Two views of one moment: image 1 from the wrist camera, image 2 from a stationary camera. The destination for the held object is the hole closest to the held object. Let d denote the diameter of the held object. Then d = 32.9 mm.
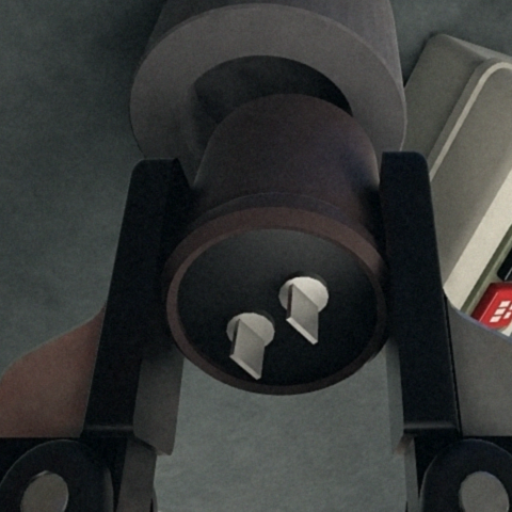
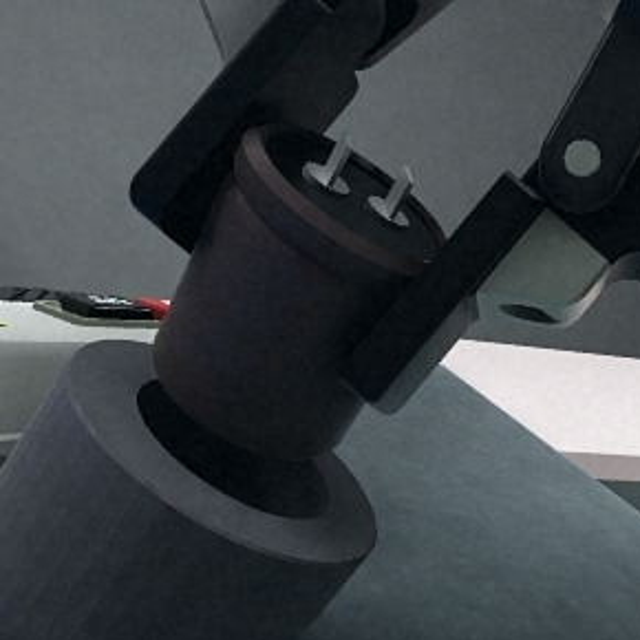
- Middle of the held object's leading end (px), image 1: (290, 169)
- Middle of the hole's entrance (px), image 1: (267, 128)
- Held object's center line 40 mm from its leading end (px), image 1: (276, 320)
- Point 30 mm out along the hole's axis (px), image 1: (250, 248)
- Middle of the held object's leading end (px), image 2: (252, 392)
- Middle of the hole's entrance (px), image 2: (240, 448)
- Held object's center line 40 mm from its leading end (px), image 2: (362, 187)
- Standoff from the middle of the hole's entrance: 7.5 mm
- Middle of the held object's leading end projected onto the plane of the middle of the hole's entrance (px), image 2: (229, 425)
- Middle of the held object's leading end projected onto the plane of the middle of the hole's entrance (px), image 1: (292, 143)

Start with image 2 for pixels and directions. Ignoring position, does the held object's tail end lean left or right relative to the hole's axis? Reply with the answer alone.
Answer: Left

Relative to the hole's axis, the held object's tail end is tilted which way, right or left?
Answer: Left

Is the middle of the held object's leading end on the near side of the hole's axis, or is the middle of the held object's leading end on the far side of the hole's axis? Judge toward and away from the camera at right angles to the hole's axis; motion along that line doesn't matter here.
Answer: Far side

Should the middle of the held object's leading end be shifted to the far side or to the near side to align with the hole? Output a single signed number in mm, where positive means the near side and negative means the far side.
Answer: 5.2

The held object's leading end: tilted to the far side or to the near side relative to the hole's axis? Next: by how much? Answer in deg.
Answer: Far side, 12°

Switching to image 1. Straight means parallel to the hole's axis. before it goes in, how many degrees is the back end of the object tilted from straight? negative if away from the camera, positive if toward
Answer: +13°
